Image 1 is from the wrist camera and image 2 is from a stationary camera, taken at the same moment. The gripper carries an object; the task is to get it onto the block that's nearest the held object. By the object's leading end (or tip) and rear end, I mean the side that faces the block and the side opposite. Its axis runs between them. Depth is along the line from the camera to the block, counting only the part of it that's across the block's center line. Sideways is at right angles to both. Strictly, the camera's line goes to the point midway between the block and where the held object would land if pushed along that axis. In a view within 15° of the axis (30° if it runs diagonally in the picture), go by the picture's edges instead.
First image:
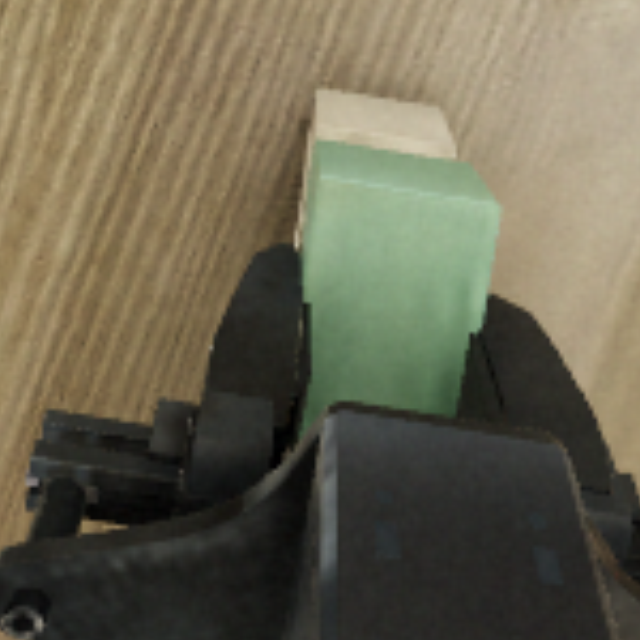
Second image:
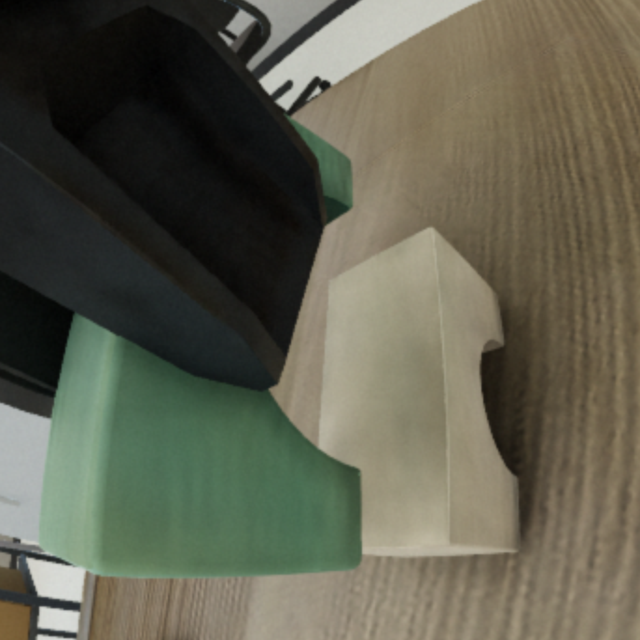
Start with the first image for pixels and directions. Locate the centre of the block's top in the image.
(363, 275)
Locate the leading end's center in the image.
(367, 304)
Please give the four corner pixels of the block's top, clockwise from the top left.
(315, 123), (458, 145), (410, 422), (271, 399)
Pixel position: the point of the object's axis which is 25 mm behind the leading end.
(378, 363)
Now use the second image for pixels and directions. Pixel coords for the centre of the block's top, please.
(375, 378)
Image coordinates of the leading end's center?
(285, 352)
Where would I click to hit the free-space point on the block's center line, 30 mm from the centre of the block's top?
(241, 308)
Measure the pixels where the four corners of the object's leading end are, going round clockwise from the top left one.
(245, 242), (354, 158), (366, 570), (221, 560)
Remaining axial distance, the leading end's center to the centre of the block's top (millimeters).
22 mm
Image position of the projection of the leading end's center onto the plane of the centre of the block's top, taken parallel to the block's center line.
(378, 398)
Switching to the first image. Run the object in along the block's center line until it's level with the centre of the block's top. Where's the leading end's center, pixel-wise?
(362, 255)
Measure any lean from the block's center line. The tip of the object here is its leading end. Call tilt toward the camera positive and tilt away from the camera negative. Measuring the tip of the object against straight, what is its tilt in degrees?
-5°
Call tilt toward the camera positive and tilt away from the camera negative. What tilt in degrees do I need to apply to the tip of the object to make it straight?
+5°
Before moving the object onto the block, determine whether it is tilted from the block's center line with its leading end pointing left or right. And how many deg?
Left, 2°
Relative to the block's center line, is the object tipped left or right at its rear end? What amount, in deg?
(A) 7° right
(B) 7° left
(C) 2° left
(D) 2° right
D
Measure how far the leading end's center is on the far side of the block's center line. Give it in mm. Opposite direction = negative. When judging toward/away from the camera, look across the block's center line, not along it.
-4
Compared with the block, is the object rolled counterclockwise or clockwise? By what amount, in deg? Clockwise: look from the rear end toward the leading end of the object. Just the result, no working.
0°
